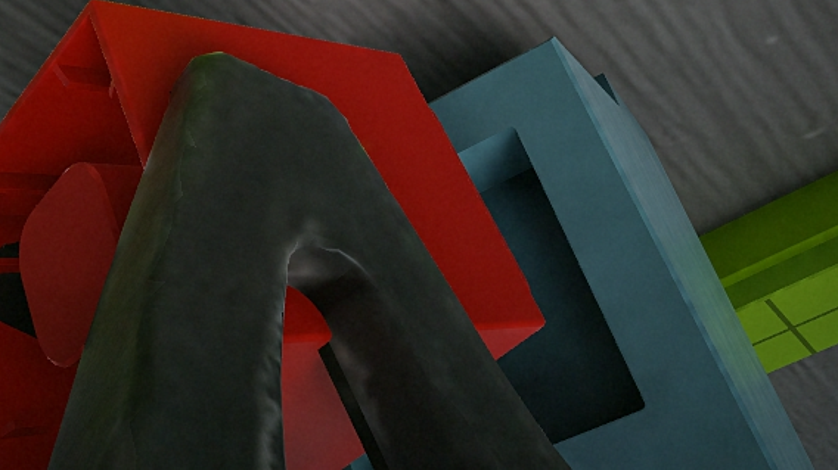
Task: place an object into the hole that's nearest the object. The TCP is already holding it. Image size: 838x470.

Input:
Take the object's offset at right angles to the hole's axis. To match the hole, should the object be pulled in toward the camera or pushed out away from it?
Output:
Pulled in

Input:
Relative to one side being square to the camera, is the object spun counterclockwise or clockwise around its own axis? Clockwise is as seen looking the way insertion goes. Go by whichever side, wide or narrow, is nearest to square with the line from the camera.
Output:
counterclockwise

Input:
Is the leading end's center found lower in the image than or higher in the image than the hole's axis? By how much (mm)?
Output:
higher, 4 mm

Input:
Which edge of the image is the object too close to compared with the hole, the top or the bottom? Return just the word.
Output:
top

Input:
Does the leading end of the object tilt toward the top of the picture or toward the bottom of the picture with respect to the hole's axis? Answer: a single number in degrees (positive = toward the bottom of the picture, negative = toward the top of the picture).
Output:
-12

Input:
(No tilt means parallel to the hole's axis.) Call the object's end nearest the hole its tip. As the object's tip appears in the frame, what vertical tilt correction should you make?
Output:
Tip tilted down

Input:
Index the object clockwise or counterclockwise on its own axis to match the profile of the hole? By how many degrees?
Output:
clockwise, 6 deg

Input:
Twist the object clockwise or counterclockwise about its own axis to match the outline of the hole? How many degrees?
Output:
clockwise, 6 deg

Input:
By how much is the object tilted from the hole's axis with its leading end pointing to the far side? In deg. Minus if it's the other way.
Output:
-16
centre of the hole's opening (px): (442, 317)
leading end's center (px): (399, 262)
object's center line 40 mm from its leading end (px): (84, 263)
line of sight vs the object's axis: 41 deg
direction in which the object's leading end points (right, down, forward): [0.76, 0.13, 0.64]
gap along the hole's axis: 13 mm
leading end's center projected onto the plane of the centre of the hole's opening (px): (444, 278)
